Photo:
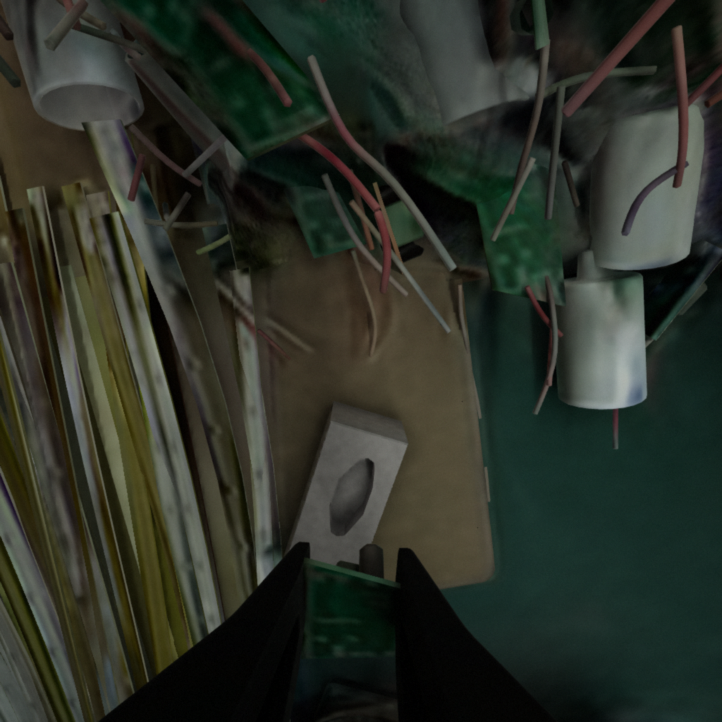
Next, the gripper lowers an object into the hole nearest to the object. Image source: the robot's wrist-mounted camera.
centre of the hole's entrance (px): (350, 497)
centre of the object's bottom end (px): (351, 575)
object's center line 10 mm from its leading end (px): (352, 616)
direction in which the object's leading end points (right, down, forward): [-0.03, -0.51, 0.86]
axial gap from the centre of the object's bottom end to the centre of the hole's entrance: 3.77 cm
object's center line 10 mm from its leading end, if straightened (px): (351, 606)
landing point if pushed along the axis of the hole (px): (352, 496)

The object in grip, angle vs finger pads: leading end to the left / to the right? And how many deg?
3.8 degrees left

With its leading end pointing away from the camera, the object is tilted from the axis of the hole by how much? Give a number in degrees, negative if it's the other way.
-18.0

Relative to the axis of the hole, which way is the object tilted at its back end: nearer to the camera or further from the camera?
further
